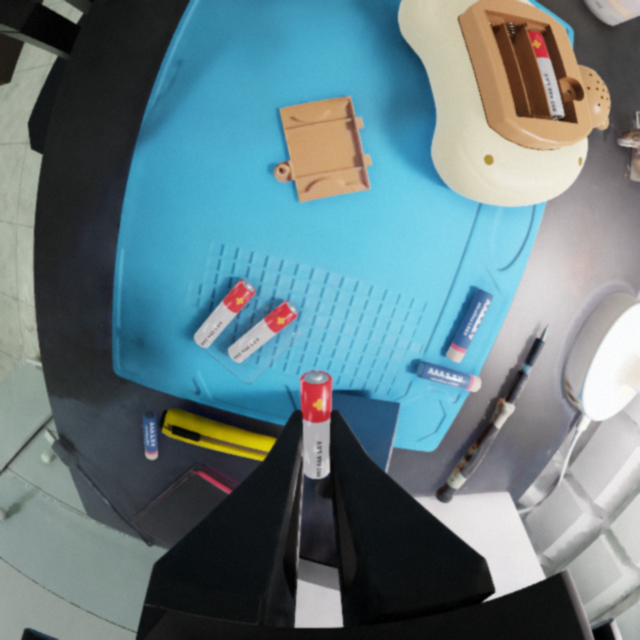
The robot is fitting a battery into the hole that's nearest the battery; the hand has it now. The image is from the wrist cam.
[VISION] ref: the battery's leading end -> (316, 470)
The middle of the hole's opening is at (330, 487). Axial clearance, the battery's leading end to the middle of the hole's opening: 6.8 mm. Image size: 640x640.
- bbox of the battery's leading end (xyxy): [303, 461, 329, 480]
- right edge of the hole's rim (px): (345, 487)
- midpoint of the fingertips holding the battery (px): (316, 422)
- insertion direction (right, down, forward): [0.01, 0.94, 0.35]
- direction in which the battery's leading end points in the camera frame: [0.00, 0.95, 0.33]
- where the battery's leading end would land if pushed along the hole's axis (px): (316, 481)
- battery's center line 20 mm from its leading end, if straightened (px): (315, 433)
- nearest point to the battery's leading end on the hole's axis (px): (330, 477)

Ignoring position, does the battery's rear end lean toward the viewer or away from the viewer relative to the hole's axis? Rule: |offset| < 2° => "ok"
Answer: ok

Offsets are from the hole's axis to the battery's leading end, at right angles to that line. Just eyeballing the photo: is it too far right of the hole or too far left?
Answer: It's too far left.

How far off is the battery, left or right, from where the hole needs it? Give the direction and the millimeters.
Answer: 5 mm left

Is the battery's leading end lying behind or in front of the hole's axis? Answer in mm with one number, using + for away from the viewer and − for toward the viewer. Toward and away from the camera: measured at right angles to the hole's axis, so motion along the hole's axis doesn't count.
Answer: 4

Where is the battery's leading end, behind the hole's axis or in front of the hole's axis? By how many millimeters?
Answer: 4 mm behind
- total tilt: 2°
